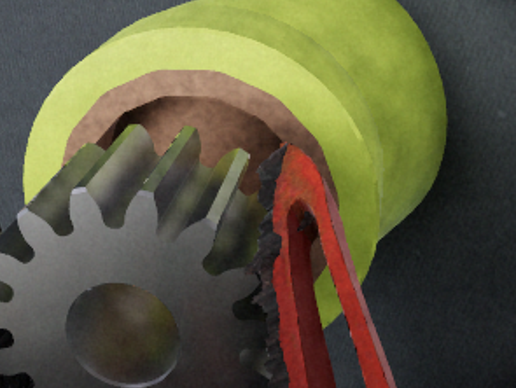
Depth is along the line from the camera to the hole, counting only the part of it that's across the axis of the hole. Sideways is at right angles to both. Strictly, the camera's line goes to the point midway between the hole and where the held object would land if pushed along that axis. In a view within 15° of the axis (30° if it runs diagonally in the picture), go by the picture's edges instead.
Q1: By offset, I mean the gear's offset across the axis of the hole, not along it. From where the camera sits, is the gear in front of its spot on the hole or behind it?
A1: in front

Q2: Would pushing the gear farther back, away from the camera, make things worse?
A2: No

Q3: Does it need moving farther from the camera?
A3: Yes.
